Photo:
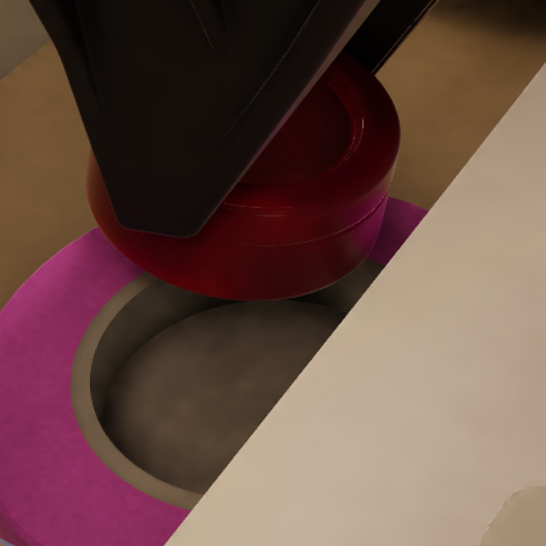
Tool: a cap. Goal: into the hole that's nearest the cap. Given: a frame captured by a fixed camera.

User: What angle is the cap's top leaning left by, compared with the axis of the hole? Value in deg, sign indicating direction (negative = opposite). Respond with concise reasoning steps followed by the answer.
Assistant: Bottom at (233, 192)
10 mm back along its center line: (243, 142)
If it were straight, that would be at (227, 139)
The difference has a component of 14.7 px right
At about 6.88 px/mm, that's 14.7 / 6.88 = 2.1 mm
Its top leans asin(2.1 / 10) = 12° that way, so its bottom points left
Answer: -12
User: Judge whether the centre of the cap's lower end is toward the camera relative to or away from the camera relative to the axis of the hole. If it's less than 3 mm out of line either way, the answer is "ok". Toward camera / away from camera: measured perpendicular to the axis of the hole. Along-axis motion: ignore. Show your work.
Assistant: Bottom at (233, 192), hole at (257, 363)
Gap along the axis ≈ 5.4 mm
Pushed straight in, it lands at (236, 219)
Its miss has a component of 144.9 px away from the camera
Scale that way ≈ 4.74 px/mm
Offset = 144.9 / 4.74 = 30.6 mm
Answer: Away
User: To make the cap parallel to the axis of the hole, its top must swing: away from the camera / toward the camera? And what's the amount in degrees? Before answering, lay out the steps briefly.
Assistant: Bottom at (233, 192)
10 mm back along its center line: (243, 142)
If it were straight, that would be at (227, 139)
The difference has a component of 3.2 px toward the camera
At about 4.13 px/mm, that's 3.2 / 4.13 = 0.8 mm
Its top leans asin(0.8 / 10) = 5° that way, so its bottom points away from the camera
Answer: Away, 5 degrees
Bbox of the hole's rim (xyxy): [90, 250, 430, 499]
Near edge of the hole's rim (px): (273, 498)
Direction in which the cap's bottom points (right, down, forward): [-0.09, 0.73, 0.67]
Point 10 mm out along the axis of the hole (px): (252, 310)
